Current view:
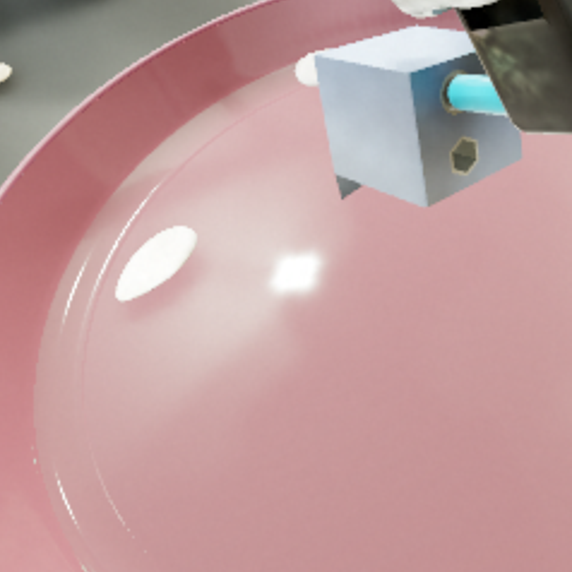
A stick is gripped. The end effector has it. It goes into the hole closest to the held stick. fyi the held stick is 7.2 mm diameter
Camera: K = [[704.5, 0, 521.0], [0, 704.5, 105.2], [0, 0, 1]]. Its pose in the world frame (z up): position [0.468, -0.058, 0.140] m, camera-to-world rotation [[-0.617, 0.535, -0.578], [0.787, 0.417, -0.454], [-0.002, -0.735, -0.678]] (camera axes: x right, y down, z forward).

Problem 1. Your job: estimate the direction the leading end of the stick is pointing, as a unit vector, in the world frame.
[0.03, -0.92, -0.39]
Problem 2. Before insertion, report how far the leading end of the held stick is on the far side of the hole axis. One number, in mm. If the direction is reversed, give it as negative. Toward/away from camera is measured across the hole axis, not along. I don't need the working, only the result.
-3.0
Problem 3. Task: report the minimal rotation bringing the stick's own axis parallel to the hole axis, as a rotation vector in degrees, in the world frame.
[-4, 1, -2]
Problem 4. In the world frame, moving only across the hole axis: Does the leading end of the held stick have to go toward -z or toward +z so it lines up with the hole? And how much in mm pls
1.9 mm -z
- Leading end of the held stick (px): (459, 92)
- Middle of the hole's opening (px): (457, 92)
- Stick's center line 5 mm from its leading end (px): (476, 93)
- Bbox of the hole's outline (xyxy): [443, 73, 470, 110]
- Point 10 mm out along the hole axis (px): (491, 99)
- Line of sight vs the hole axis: 44 degrees
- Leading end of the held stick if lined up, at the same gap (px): (469, 94)
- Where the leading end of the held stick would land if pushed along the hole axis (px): (446, 89)
